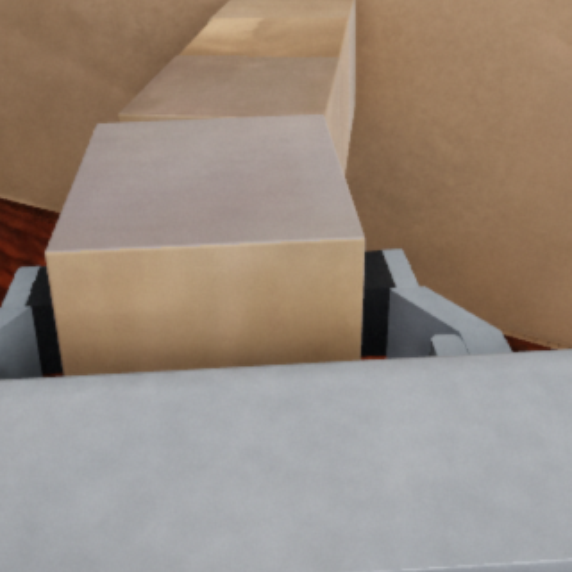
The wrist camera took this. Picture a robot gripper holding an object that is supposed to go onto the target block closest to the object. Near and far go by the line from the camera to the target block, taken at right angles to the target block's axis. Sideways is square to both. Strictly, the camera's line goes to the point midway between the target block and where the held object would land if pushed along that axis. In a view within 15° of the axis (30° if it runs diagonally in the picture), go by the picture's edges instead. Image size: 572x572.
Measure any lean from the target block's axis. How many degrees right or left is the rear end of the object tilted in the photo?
12° right.
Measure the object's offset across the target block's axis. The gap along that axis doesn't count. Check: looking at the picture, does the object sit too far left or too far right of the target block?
Too far left
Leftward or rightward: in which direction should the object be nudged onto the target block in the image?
Rightward
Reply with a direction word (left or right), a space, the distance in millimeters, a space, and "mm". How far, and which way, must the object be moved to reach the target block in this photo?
right 2 mm
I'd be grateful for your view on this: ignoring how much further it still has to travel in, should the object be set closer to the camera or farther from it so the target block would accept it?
farther
